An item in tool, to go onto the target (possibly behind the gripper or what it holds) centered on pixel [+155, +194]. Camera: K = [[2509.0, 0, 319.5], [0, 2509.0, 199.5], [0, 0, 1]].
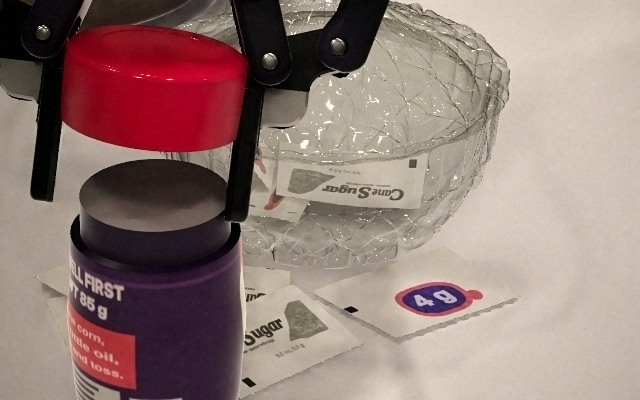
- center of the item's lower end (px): (149, 121)
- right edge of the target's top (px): (231, 193)
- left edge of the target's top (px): (78, 195)
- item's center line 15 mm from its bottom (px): (155, 69)
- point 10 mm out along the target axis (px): (154, 162)
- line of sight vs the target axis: 61°
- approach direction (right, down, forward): [-0.02, 0.88, 0.48]
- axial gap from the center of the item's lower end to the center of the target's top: 19.7 mm
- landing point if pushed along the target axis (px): (150, 184)
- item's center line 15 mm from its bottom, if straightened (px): (148, 72)
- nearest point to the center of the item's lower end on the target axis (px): (154, 131)

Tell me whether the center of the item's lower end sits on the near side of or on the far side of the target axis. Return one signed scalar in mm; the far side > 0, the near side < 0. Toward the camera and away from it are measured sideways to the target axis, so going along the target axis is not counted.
5.8

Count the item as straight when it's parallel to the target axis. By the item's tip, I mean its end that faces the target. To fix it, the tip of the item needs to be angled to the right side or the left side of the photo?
It needs to be angled to the right side.

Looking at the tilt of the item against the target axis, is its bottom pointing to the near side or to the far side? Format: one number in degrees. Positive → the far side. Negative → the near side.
-9

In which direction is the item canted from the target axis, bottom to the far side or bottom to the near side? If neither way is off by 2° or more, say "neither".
near side
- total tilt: 11°
